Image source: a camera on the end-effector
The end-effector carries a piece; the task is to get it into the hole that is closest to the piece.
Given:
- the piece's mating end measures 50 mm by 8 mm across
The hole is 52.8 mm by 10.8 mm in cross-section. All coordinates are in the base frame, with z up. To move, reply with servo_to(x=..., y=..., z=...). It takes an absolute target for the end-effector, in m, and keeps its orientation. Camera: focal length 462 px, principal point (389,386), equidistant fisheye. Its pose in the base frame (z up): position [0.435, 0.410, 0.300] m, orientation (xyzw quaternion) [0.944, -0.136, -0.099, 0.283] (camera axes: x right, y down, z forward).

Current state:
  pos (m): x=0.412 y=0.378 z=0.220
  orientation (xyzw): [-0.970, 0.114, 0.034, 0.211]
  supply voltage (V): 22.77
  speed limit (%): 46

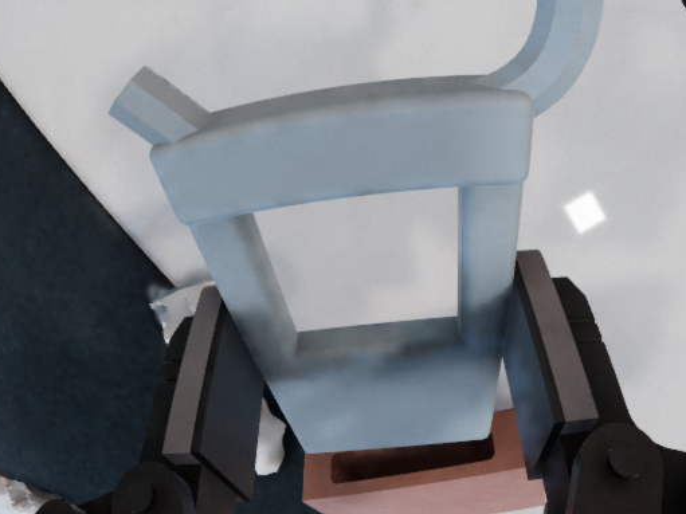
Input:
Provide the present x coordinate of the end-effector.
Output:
0.412
